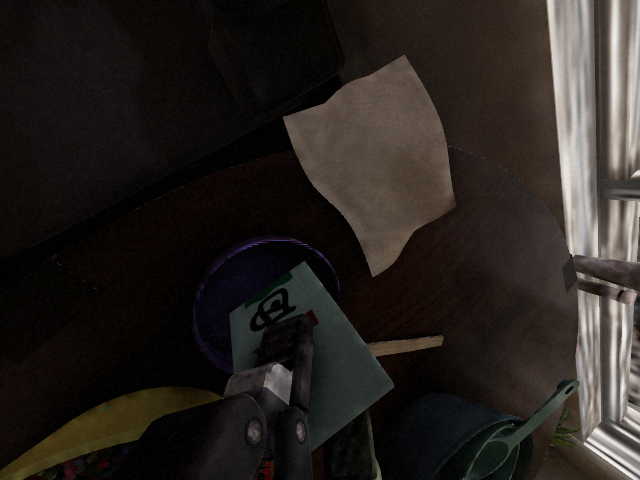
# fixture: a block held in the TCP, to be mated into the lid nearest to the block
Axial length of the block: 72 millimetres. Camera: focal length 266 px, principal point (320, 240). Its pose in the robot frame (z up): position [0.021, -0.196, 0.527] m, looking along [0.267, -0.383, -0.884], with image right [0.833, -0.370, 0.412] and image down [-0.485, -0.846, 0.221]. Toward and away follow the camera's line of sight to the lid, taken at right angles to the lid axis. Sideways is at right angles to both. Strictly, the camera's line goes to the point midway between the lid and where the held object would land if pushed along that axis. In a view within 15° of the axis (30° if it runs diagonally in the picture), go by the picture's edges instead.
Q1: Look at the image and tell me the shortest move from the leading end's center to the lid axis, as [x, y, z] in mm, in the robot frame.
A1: [-7.4, 1.1, 0.0]
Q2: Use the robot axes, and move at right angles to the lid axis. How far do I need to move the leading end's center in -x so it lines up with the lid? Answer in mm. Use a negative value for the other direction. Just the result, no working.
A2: 7.4
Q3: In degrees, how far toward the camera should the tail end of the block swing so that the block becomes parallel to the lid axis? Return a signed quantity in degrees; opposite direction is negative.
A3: 4
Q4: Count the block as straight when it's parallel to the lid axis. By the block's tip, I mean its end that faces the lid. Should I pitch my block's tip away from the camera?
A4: Yes.
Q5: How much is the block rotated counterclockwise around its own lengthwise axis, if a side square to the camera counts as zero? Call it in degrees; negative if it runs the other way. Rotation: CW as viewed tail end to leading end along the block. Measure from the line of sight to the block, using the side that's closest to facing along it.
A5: 13
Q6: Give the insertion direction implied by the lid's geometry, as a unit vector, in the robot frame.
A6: [0.00, 0.00, -1.00]
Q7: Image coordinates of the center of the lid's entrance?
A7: (274, 311)
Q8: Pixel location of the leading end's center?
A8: (290, 313)
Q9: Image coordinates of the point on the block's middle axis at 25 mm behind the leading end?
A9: (302, 341)
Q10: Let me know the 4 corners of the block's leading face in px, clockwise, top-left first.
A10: (228, 313), (304, 259), (342, 314), (278, 362)
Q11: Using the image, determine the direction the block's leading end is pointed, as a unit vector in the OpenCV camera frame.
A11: [-0.34, -0.33, 0.88]
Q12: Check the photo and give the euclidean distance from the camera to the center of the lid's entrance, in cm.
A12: 17.6 cm
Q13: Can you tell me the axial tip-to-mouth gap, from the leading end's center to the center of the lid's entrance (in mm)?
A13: 10.3 mm
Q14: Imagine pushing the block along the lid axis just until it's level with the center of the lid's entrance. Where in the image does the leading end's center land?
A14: (285, 306)
